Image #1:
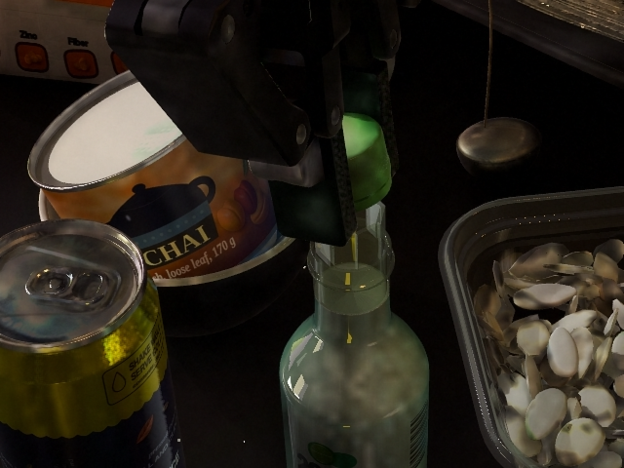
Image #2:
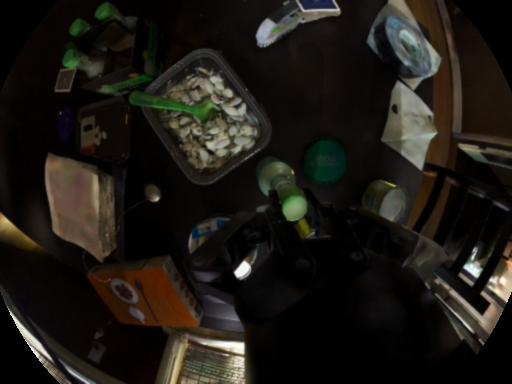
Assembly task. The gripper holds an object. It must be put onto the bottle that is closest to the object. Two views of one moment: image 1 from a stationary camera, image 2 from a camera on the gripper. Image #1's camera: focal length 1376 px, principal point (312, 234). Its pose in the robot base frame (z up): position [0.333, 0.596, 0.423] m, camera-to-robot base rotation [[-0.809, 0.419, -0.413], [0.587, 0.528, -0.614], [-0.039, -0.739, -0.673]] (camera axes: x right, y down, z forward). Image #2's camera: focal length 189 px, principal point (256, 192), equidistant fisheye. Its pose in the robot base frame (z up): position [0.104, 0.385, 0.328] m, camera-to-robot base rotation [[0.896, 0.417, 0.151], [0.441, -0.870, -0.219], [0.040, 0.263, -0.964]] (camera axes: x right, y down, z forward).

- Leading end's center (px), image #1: (348, 187)
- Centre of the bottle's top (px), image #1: (349, 211)
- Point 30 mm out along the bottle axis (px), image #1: (347, 128)
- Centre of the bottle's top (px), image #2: (288, 195)
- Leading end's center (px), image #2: (289, 198)
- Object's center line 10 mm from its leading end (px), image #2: (291, 203)
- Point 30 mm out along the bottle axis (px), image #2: (295, 206)
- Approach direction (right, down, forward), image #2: [-0.04, -0.26, 0.96]
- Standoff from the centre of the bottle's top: 8.5 mm
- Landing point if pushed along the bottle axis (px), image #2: (287, 195)
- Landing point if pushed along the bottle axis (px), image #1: (348, 210)
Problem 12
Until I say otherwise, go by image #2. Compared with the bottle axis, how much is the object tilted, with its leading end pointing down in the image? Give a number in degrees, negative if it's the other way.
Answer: -10
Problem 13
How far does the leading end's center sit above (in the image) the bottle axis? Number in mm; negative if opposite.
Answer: -0.4
